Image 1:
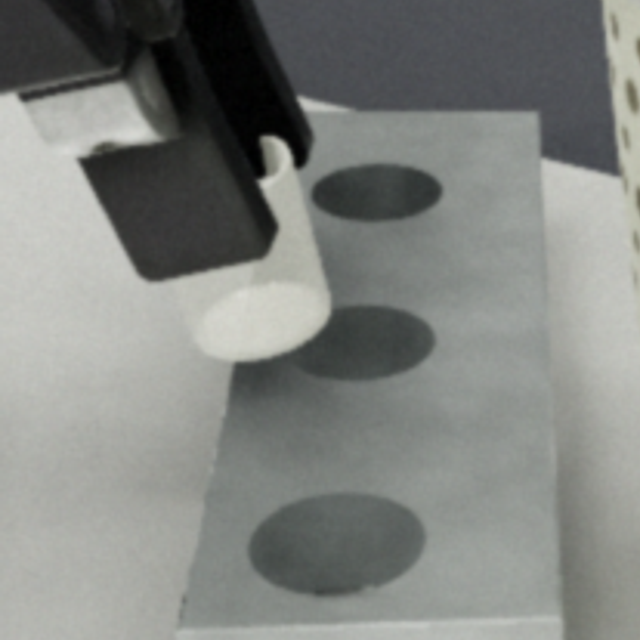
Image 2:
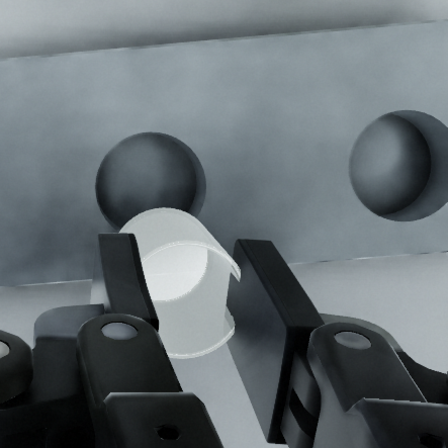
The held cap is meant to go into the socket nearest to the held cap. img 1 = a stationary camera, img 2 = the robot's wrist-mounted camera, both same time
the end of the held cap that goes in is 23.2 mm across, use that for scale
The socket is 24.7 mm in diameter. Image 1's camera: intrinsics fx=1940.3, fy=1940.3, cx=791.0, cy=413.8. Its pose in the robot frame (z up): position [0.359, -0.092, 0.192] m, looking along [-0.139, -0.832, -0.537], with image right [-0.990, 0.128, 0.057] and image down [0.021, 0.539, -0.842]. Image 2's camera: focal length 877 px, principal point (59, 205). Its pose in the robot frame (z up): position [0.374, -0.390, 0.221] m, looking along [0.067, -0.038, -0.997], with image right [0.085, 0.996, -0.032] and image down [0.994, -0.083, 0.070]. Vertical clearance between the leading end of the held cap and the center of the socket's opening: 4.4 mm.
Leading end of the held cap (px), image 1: (264, 323)
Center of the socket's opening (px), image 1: (360, 341)
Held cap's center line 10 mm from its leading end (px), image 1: (247, 272)
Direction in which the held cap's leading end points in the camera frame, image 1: [0.11, 0.79, 0.60]
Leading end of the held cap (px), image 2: (161, 256)
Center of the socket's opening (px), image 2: (150, 187)
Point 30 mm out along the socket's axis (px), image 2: (161, 195)
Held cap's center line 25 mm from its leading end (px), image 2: (181, 294)
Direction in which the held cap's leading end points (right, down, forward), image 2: [-0.04, -0.24, 0.97]
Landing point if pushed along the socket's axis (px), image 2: (160, 254)
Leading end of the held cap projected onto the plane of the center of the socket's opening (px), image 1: (266, 346)

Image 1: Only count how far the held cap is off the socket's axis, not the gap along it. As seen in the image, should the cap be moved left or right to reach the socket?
Right

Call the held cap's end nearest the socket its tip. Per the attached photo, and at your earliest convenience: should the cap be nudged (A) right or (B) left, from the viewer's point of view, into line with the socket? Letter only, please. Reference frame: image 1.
A

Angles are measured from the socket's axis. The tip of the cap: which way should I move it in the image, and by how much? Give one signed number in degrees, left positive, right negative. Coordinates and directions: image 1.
10°

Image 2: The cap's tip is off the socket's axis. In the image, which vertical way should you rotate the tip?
Down

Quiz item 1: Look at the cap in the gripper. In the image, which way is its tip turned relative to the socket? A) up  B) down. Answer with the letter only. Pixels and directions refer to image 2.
A
